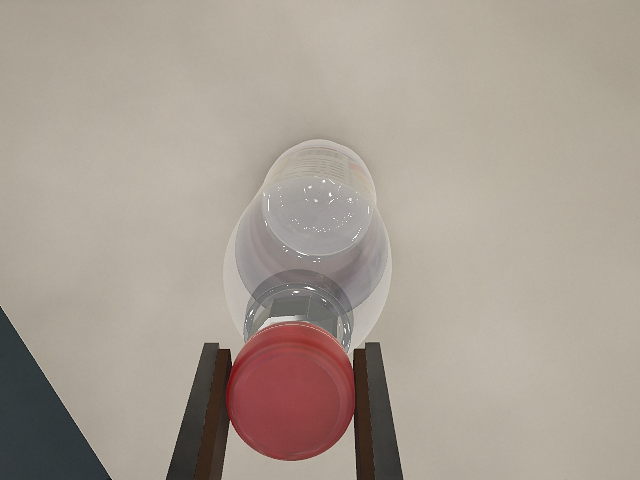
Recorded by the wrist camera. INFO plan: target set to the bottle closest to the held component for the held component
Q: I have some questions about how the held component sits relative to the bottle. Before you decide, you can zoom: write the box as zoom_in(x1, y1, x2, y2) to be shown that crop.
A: zoom_in(220, 260, 420, 460)
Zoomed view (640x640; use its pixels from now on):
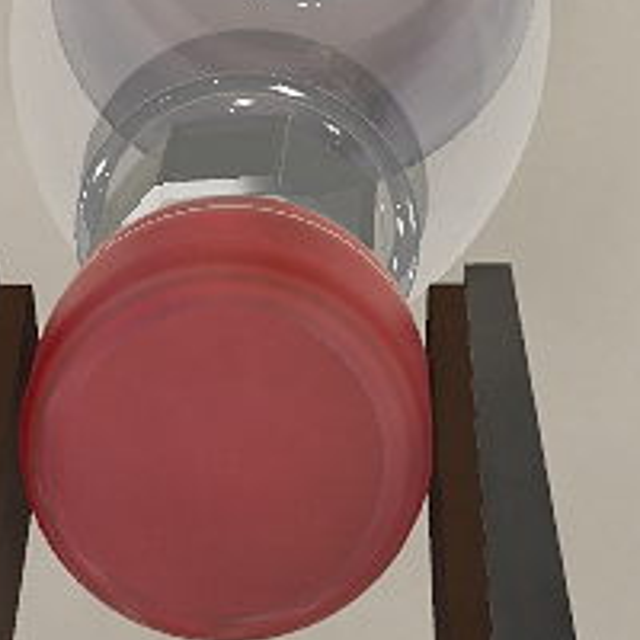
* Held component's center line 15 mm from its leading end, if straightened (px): x=219, y=472
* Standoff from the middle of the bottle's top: 4.6 mm

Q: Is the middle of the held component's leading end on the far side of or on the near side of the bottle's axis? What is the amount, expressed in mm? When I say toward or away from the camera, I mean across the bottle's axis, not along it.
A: Far side, 3.3 mm

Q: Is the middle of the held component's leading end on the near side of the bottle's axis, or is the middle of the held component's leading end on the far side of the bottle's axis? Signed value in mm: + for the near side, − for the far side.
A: -3.3
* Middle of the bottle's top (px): x=234, y=316
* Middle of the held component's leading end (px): x=234, y=377
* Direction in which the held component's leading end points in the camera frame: [0.00, -0.14, 0.99]

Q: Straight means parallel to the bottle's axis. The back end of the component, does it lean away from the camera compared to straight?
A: No

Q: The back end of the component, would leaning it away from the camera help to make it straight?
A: Yes
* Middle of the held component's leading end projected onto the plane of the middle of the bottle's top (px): x=238, y=351
